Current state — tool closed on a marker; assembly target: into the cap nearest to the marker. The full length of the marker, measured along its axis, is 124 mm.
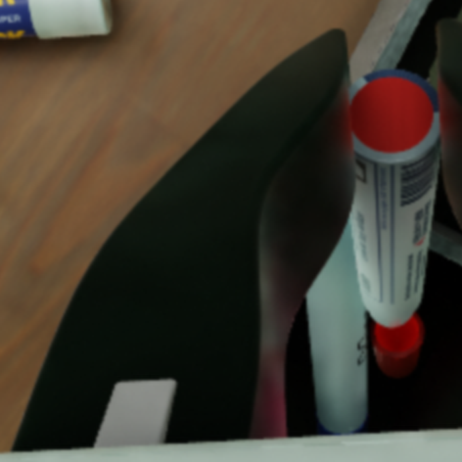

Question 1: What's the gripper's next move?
It's lined up and straight, so push it straight in.
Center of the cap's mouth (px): (396, 330)
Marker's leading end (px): (391, 322)
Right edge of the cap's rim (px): (418, 330)
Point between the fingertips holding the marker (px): (387, 77)
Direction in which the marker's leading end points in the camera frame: [0.06, 0.38, 0.92]
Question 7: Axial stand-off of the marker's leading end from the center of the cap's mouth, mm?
Can't tell exactly when looking along the axis: roughly 0 to 11 mm. A side view would settle it.
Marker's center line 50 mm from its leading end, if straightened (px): (389, 266)
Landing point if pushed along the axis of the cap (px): (391, 329)
